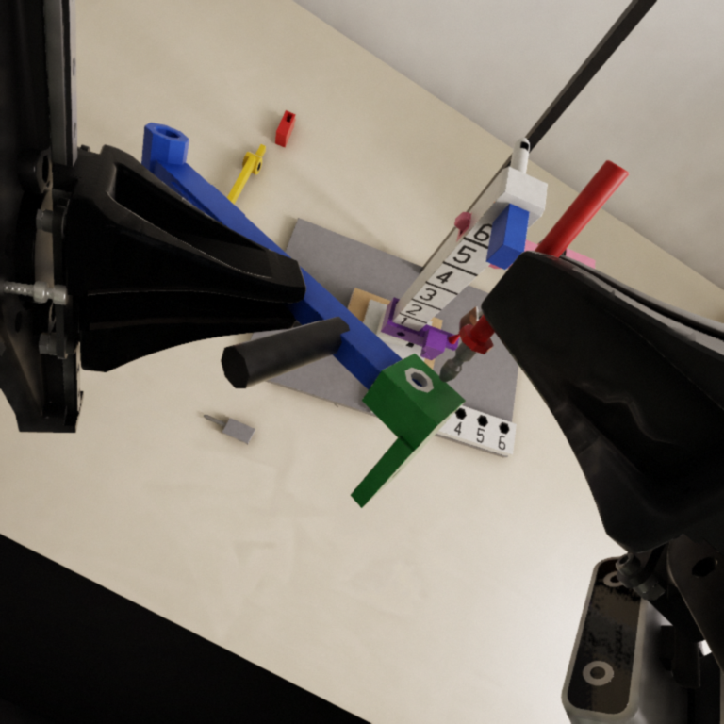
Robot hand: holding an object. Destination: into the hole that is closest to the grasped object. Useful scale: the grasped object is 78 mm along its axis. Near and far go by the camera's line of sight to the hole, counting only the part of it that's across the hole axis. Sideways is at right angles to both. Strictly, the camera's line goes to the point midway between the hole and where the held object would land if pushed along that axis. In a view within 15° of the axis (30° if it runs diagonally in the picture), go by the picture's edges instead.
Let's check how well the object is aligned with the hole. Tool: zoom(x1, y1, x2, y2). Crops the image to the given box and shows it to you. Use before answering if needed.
zoom(380, 320, 510, 450)
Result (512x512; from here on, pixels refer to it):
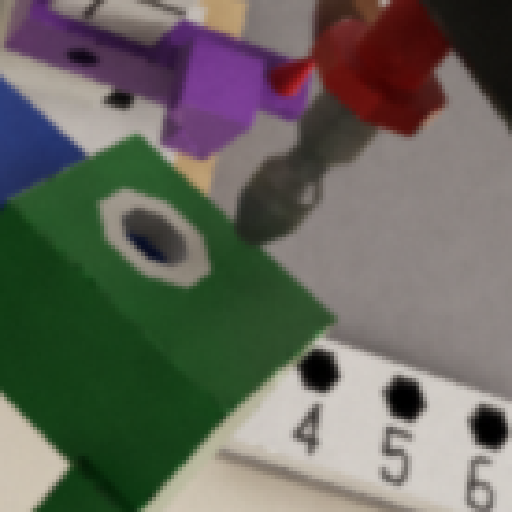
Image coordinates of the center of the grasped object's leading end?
(247, 235)
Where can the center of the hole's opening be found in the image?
(154, 237)
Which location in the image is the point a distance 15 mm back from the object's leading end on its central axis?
(343, 118)
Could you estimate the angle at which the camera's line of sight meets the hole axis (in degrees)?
57 deg
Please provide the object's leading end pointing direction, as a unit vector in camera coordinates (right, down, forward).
[-0.43, 0.69, 0.59]
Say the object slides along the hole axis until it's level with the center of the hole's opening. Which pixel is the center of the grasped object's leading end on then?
(229, 256)
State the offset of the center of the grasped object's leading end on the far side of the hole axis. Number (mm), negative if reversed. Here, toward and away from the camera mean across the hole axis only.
+5.3
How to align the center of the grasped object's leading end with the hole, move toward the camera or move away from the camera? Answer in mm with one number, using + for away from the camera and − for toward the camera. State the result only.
-5.3
